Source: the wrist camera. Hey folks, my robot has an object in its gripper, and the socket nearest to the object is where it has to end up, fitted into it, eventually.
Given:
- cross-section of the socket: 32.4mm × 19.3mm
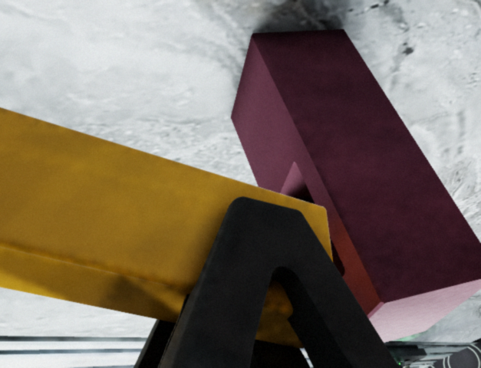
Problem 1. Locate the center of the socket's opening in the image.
[306, 232]

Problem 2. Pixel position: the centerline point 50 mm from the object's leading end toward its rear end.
[82, 215]

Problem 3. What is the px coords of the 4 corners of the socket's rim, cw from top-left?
[294, 159], [346, 271], [319, 306], [276, 201]

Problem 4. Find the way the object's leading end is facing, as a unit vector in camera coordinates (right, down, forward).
[0.91, 0.28, 0.31]

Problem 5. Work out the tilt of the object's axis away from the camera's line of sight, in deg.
60°

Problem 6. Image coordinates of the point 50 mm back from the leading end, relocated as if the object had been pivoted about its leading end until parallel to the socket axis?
[73, 329]

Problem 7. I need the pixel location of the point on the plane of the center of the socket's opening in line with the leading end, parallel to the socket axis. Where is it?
[350, 268]

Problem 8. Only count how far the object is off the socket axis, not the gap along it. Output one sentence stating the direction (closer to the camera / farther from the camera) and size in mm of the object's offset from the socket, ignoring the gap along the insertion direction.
The object is 17.7 mm closer to the camera.

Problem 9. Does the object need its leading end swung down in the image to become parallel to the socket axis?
no

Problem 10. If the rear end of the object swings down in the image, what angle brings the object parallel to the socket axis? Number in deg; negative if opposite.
23

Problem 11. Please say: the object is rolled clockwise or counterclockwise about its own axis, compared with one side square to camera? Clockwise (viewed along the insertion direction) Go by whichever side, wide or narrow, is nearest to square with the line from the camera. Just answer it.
counterclockwise

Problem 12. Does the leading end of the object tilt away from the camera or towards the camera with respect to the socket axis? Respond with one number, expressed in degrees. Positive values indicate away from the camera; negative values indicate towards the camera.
6

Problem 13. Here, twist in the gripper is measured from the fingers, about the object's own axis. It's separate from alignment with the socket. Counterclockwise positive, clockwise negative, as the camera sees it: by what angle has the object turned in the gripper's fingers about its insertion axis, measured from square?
2°

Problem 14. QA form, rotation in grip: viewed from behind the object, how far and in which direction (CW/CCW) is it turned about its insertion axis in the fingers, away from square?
2° CCW
